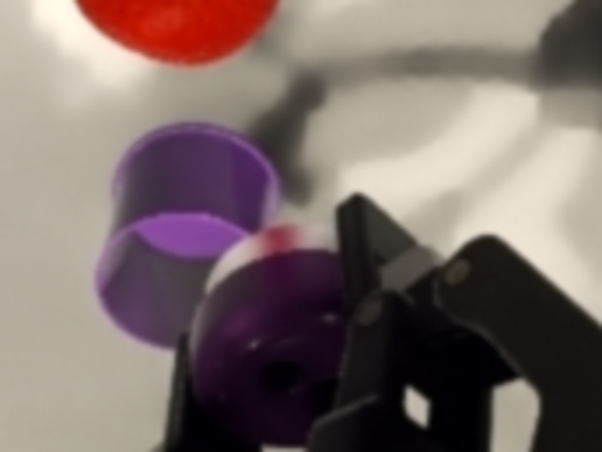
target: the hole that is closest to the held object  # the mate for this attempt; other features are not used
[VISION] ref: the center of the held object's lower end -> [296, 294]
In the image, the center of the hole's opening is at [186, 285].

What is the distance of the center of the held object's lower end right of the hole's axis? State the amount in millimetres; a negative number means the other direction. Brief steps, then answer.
Leading end at [296, 294], hole at [186, 285]
Gap along the axis ≈ 21.1 mm
Pushed straight in, it lands at [293, 240]
Its miss has a component of 105.4 px right
Scale that way ≈ 4.14 px/mm
Offset = 105.4 / 4.14 = 25.5 mm
Answer: 25.5
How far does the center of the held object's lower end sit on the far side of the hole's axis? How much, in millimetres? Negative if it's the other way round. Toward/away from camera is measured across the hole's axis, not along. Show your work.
Leading end at [296, 294], hole at [186, 285]
Gap along the axis ≈ 21.1 mm
Pushed straight in, it lands at [293, 240]
Its miss has a component of 49.0 px toward the camera
Scale that way ≈ 3.29 px/mm
Offset = 49.0 / 3.29 = 14.9 mm
Answer: -14.9
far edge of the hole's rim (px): [186, 348]
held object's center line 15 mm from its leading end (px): [302, 343]
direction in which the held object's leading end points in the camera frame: [-0.16, -0.59, 0.79]
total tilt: 5°
